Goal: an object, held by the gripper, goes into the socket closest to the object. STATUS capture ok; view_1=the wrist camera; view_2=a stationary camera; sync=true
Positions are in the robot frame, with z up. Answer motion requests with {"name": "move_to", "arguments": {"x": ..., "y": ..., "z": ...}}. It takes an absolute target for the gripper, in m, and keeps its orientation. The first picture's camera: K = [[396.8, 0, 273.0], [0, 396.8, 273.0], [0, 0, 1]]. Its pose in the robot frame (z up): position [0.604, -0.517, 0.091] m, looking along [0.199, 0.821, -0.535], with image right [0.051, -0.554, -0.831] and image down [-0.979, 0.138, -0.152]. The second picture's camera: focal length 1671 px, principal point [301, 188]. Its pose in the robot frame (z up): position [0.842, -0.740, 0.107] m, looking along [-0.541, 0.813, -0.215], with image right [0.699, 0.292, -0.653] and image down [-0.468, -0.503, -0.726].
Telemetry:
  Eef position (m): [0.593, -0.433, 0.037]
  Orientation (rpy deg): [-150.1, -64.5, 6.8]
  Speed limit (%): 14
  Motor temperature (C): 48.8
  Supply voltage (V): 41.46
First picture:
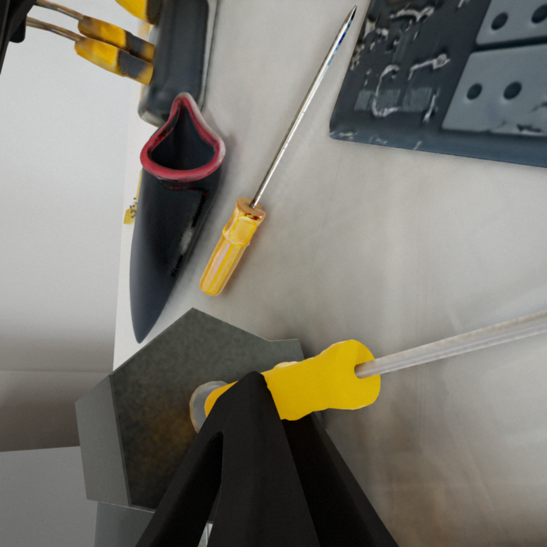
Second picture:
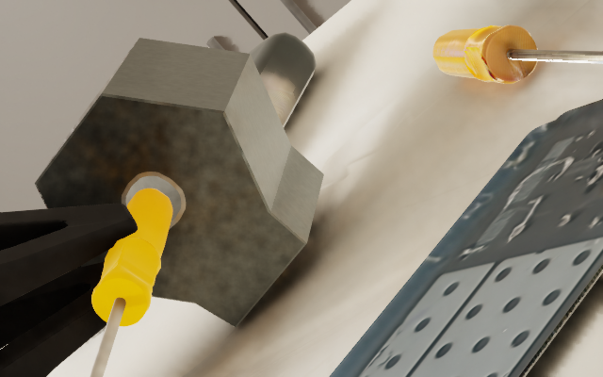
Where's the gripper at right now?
[0.593, -0.433, 0.037]
